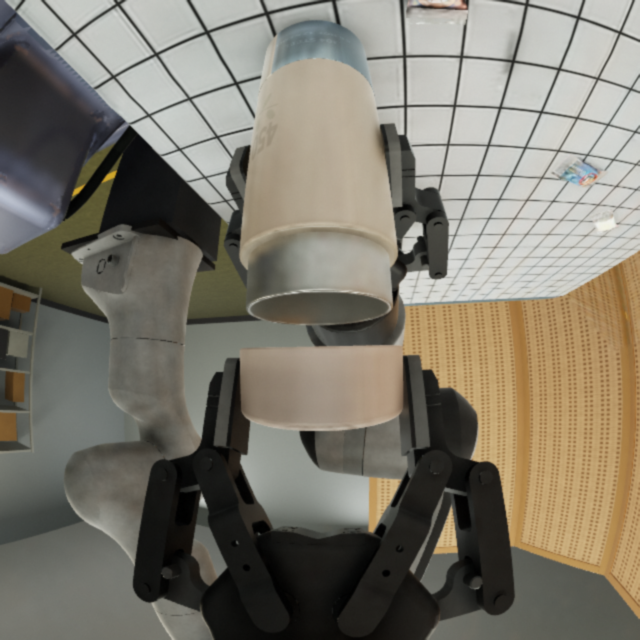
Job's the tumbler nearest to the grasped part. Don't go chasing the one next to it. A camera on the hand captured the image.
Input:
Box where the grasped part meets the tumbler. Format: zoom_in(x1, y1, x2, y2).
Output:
zoom_in(160, 240, 450, 530)
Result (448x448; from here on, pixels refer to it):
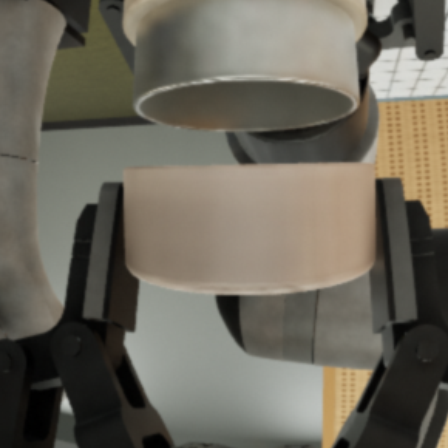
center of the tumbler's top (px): (246, 111)
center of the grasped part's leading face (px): (248, 165)
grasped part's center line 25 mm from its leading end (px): (250, 262)
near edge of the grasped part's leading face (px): (249, 164)
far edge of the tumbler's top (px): (246, 132)
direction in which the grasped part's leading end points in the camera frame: [-0.02, -1.00, 0.09]
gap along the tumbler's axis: 12.9 mm
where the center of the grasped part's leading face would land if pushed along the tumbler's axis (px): (248, 116)
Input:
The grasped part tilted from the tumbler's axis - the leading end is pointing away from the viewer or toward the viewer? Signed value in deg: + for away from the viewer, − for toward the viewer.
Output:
-6
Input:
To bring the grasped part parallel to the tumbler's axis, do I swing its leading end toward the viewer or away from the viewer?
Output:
away
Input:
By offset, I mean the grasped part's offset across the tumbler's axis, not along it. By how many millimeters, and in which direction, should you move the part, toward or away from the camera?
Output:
5.9 mm toward the camera
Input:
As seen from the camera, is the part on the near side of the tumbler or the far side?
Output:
far
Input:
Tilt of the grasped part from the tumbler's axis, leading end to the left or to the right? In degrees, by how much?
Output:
0 degrees
